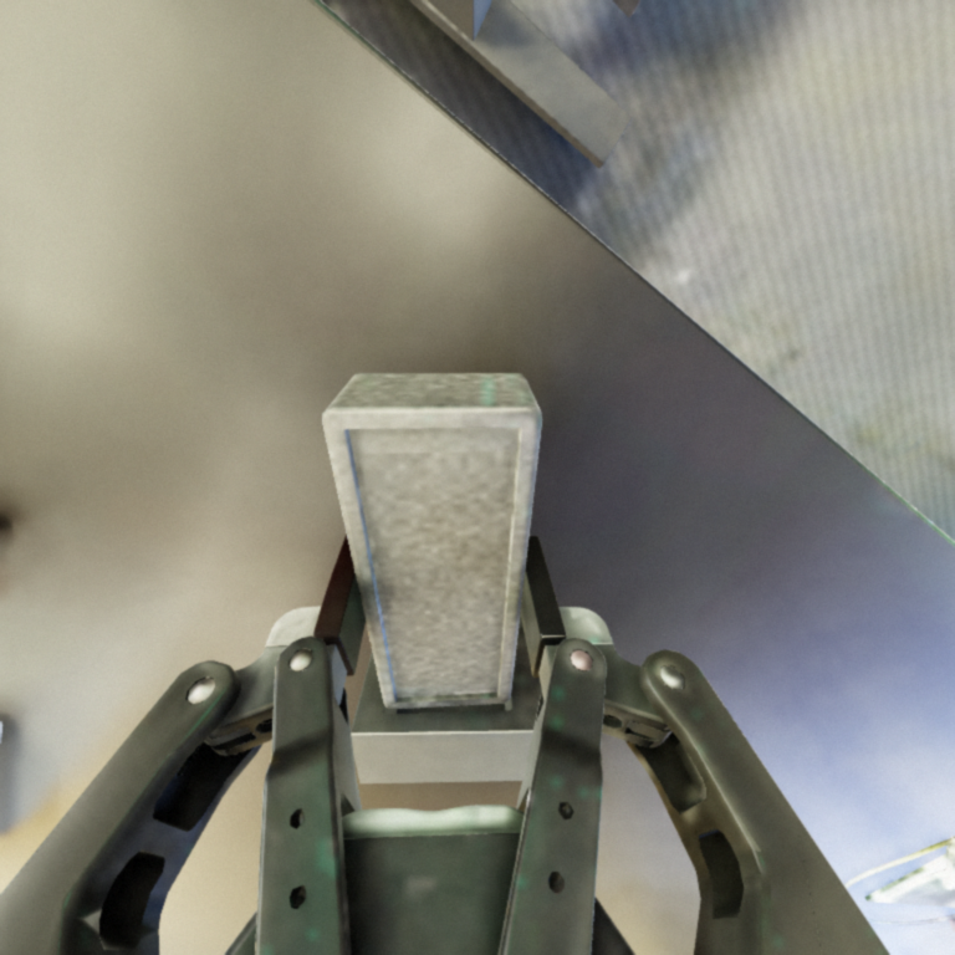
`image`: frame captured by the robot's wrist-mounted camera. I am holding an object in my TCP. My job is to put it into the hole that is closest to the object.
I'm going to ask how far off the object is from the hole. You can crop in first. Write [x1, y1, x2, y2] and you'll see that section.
[190, 140, 780, 730]
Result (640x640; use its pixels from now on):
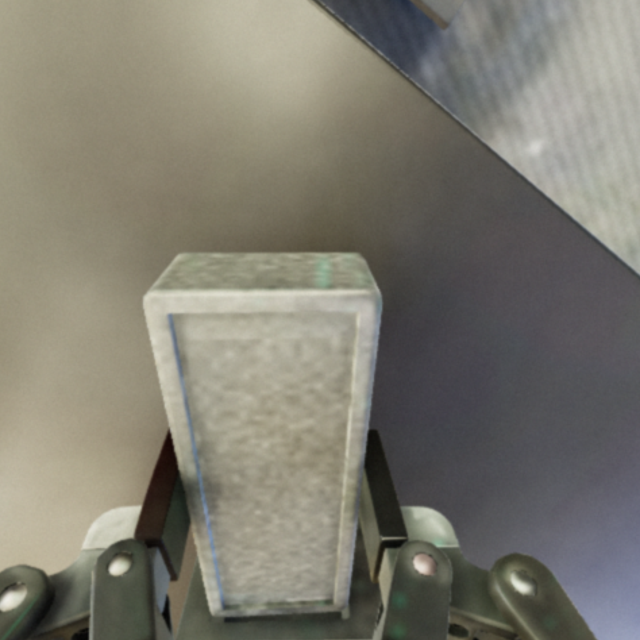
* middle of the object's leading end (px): (281, 578)
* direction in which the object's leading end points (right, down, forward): [-0.02, 0.85, 0.53]
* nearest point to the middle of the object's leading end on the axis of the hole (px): (281, 578)
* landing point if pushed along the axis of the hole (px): (281, 583)

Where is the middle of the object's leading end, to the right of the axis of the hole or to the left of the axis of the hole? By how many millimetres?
0.0 mm

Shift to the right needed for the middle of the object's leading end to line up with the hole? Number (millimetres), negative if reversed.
0.0

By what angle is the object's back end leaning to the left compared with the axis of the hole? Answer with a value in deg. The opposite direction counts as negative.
0

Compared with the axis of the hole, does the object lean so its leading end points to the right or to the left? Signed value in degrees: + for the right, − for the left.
0

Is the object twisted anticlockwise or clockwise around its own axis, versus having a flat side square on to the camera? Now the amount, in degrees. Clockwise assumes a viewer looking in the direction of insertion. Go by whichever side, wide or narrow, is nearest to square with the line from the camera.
3 deg clockwise

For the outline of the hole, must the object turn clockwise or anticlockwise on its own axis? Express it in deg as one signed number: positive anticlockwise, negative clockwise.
-1

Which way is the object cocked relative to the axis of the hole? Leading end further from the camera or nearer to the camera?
further

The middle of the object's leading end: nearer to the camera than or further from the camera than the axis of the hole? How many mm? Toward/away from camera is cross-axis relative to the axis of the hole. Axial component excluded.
0.2 mm nearer
